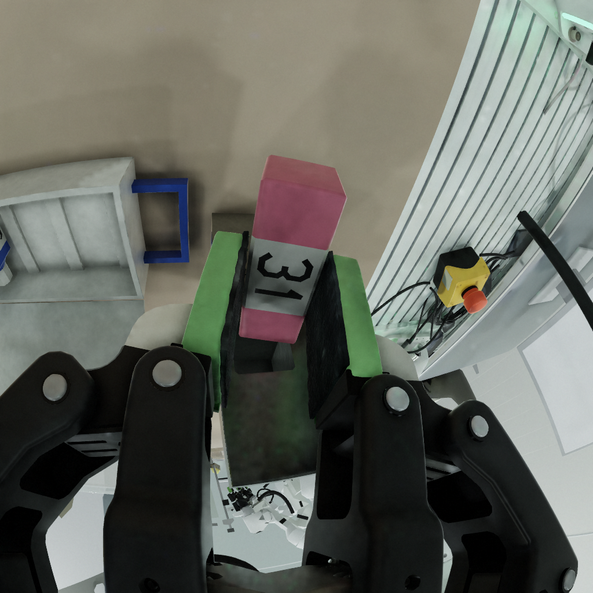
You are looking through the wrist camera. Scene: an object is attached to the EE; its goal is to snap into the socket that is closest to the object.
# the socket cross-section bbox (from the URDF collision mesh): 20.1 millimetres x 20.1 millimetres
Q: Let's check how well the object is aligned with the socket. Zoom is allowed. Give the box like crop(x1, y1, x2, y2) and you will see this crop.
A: crop(110, 120, 420, 430)
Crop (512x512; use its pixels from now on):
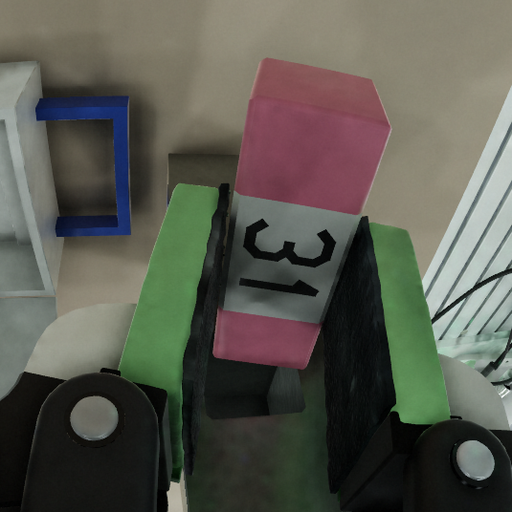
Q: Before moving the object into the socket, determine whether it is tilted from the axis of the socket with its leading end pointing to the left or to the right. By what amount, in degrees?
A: 2° right
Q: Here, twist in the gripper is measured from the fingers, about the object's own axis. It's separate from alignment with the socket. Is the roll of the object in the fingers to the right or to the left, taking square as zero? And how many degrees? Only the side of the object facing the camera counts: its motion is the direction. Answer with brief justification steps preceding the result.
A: Across its leading end, its midline runs from (217, 324) to (305, 337)
Square in the fingers, that would run from (217, 324) to (305, 337)
So it's rolled about 0°
Answer: 0°
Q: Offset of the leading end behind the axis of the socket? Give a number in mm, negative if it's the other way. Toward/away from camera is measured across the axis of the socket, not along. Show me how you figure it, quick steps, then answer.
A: Leading end at (261, 330), socket at (250, 371)
Gap along the axis ≈ 2.9 mm
Pushed straight in, it lands at (259, 338)
Its miss has a component of 34.7 px away from the viewer
Scale that way ≈ 4.0 px/mm
Offset = 34.7 / 4.0 = 8.7 mm
Answer: 8.7
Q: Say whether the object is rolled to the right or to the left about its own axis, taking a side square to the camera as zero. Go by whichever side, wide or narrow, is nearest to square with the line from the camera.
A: Right
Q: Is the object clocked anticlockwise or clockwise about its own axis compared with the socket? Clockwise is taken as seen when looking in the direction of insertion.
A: Clockwise
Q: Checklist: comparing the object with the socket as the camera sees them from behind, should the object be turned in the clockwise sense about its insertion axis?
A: No
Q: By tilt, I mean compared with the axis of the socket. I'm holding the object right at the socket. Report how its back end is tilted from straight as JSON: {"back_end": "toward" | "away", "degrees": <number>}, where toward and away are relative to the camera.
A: {"back_end": "away", "degrees": 6}
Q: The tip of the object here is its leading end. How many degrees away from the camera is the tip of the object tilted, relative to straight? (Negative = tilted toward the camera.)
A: -6°
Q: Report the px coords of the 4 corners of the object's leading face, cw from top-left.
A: (222, 292), (305, 305), (305, 372), (211, 360)
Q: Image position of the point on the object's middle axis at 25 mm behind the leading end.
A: (283, 239)
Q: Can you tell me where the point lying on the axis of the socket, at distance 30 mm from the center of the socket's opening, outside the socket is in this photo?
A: (275, 279)
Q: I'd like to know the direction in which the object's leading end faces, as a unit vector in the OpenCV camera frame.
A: [-0.22, 0.70, 0.68]
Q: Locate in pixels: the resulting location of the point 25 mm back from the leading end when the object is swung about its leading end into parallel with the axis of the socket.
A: (284, 250)
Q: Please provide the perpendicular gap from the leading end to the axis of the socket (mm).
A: 8.7
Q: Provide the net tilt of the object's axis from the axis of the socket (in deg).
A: 6
